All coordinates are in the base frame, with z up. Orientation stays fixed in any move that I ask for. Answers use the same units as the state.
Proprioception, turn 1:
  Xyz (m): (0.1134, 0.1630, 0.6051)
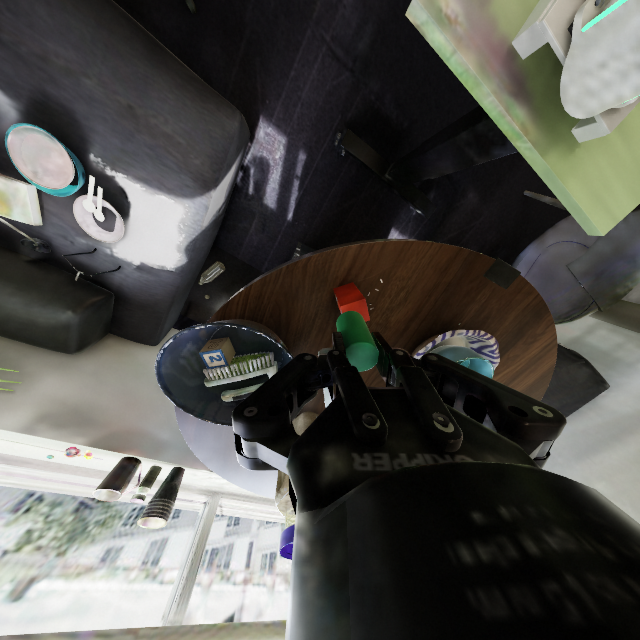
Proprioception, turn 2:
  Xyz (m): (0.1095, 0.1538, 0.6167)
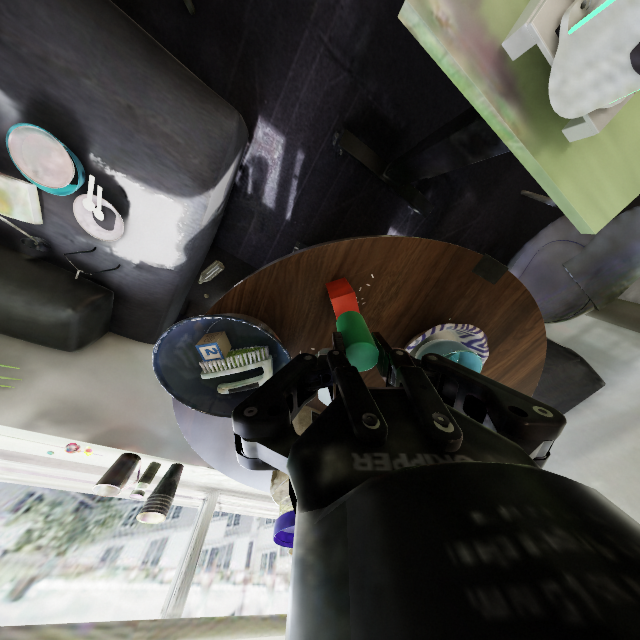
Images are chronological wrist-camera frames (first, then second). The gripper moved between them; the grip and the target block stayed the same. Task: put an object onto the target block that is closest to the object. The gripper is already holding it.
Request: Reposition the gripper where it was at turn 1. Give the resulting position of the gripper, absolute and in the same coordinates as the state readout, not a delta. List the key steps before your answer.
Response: Now at (0.1095, 0.1538, 0.6167)
Move by (0.0039, 0.0092, -0.0116)
x: 0.1095 + 0.0039 = 0.1134
y: 0.1538 + 0.0092 = 0.1630
z: 0.6167 - 0.0116 = 0.6051
=> (0.1134, 0.1630, 0.6051)
